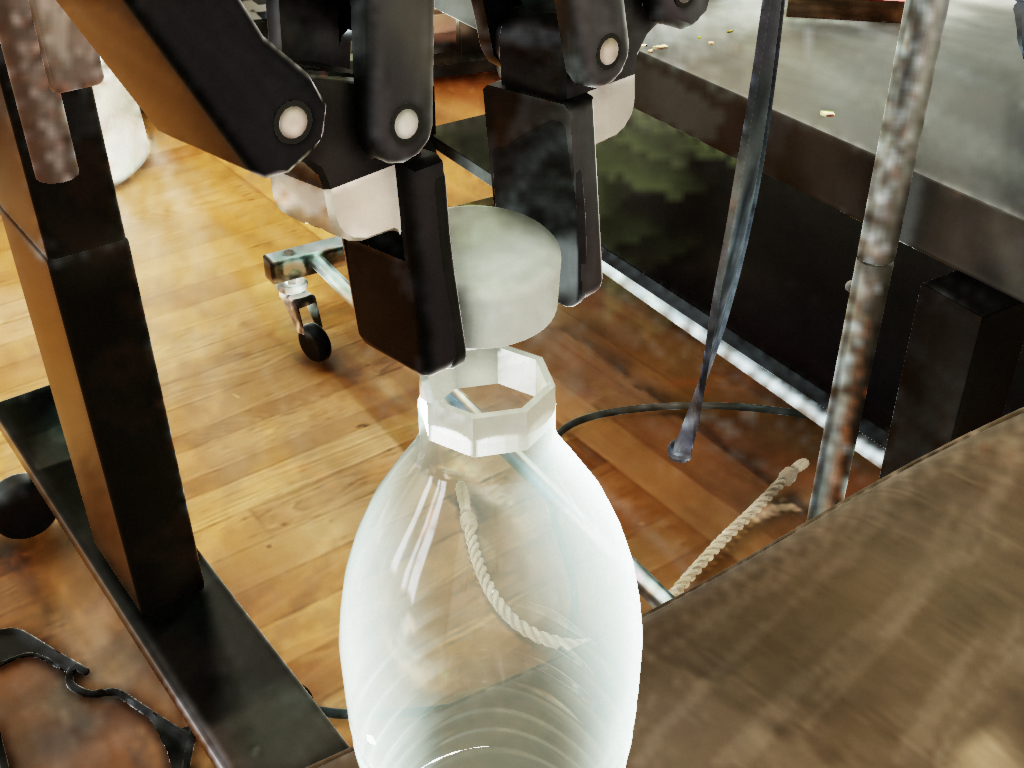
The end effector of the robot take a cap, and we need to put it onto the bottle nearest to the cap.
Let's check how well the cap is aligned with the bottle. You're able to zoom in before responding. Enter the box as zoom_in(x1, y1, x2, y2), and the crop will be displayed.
zoom_in(330, 180, 580, 430)
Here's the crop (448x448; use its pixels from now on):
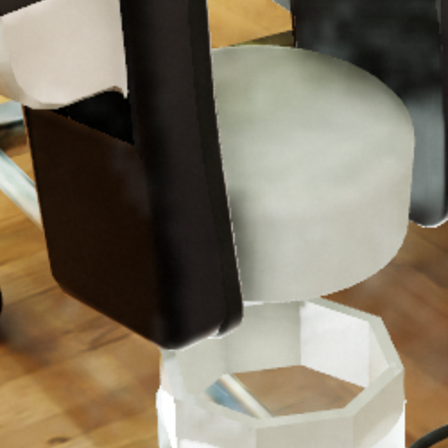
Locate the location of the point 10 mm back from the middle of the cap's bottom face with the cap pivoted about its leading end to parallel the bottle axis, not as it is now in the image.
(257, 127)
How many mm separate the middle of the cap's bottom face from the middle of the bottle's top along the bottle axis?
11 mm
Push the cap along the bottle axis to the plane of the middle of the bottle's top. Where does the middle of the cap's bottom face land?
(263, 305)
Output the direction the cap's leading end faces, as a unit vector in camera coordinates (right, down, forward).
[-0.04, 0.79, 0.62]
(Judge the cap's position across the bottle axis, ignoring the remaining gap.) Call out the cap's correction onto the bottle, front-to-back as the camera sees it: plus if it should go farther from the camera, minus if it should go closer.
-9 mm
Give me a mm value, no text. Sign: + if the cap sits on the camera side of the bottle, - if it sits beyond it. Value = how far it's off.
-9
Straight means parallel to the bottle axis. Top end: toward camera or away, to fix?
away
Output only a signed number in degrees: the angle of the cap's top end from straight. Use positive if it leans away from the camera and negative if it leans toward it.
-4
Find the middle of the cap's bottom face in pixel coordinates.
(260, 216)
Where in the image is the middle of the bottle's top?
(280, 355)
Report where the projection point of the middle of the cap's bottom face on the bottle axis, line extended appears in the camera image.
(277, 265)
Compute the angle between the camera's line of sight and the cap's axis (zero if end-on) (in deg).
56°
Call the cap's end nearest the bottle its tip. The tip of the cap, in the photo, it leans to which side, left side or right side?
left
